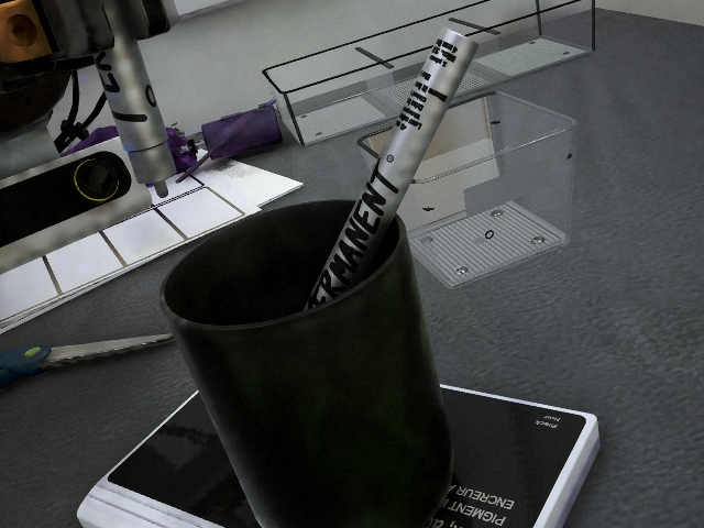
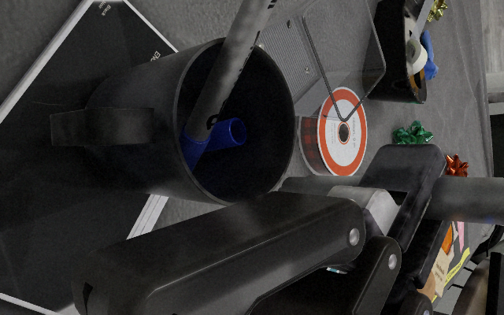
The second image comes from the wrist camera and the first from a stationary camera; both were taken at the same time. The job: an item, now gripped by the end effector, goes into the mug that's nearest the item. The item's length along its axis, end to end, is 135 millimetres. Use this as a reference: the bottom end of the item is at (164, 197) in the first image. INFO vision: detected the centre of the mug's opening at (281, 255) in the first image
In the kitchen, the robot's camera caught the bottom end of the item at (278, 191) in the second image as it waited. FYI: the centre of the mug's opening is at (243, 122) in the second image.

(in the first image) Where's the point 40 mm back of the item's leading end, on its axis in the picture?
(123, 73)
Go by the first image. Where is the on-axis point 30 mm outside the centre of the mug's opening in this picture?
(253, 171)
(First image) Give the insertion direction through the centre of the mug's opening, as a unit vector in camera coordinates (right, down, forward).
[0.24, 0.86, 0.45]
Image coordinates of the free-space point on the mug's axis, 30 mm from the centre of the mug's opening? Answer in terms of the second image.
(291, 118)
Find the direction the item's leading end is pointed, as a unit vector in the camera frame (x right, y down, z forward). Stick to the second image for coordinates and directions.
[-0.66, 0.03, 0.75]
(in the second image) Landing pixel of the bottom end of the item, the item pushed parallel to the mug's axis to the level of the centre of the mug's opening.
(236, 187)
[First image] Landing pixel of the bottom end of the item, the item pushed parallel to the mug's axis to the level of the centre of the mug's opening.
(192, 269)
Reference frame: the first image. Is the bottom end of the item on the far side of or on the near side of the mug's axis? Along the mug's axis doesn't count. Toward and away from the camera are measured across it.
Far side
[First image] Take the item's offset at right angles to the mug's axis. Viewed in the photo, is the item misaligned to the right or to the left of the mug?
Left
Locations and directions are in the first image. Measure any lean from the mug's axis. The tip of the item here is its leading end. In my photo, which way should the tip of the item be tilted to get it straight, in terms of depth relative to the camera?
Away from the camera
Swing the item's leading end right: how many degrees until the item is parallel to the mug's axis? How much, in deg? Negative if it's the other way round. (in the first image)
3
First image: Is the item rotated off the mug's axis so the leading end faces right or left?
Left
